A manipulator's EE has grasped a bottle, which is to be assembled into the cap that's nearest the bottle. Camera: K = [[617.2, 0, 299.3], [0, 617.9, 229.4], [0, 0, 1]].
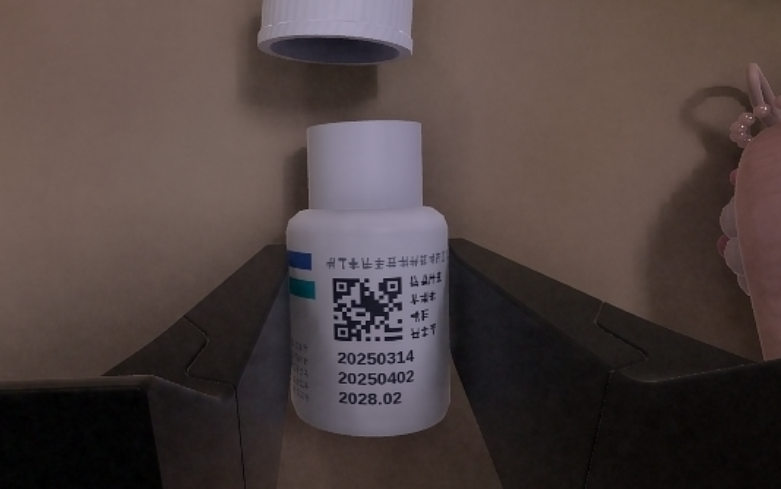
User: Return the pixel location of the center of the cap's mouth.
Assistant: [334, 51]
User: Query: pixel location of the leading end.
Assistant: [363, 126]
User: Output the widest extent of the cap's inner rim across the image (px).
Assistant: 131 px
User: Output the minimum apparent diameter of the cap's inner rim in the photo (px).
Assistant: 25 px
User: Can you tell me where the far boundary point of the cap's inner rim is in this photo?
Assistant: [335, 63]
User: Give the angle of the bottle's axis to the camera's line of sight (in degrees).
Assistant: 85°
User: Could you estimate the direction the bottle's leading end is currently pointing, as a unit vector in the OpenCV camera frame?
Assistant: [-0.03, -1.00, -0.07]
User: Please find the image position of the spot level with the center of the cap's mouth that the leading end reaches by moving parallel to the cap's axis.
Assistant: [368, 56]
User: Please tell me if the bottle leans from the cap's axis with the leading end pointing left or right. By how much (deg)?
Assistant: Left, 5°
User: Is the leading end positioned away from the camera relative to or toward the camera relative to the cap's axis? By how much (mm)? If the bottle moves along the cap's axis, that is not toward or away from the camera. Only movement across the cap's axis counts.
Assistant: Away, 2.8 mm
